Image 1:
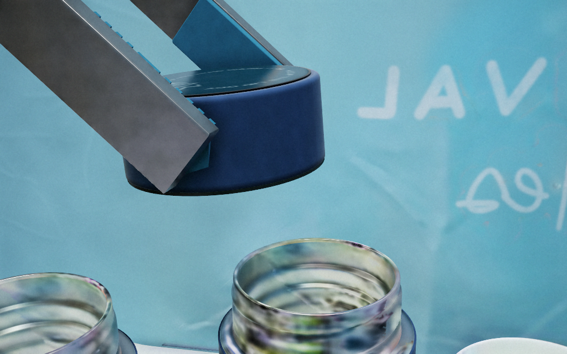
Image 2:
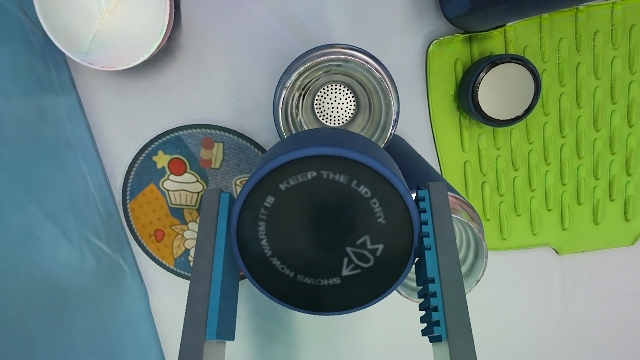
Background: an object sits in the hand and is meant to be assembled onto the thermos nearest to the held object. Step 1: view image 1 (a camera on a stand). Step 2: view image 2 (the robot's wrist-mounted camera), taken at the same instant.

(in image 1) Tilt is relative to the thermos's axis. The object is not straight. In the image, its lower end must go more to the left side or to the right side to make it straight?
left
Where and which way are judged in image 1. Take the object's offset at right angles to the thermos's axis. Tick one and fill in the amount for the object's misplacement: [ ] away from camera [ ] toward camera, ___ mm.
Away from camera, 16.8 mm
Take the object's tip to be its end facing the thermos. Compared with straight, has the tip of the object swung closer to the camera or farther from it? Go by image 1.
closer
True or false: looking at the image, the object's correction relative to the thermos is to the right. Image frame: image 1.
True
